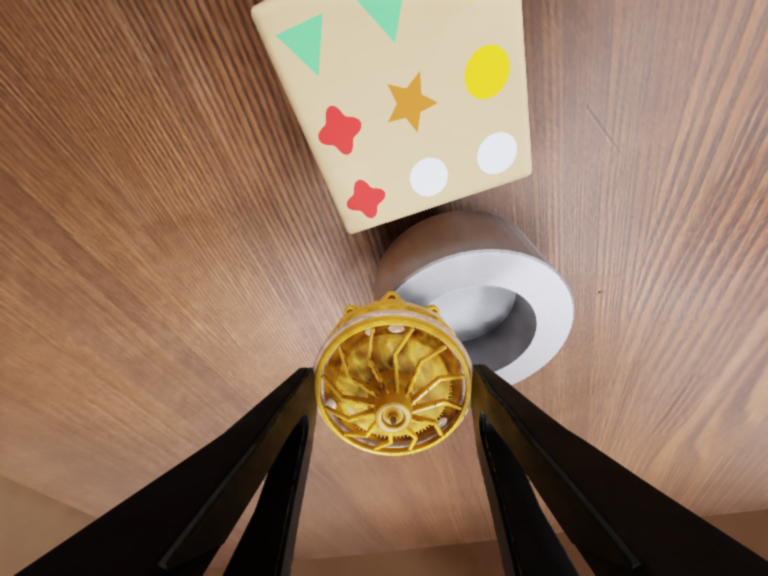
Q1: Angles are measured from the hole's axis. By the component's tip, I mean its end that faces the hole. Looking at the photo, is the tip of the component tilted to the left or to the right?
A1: To the left.
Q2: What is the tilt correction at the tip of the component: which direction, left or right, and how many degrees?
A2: Right, 3°
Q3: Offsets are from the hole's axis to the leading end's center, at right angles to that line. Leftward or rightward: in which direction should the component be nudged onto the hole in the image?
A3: Rightward
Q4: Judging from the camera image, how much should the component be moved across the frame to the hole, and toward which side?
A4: 32.1 mm toward the right
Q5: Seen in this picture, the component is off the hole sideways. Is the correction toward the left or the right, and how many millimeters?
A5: Toward the right, 32.1 mm
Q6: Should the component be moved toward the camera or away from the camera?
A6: away from the camera
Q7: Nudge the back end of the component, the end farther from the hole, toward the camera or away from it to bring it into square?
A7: Away from it
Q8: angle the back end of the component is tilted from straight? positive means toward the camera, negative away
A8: +19°
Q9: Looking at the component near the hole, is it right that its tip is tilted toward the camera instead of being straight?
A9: No
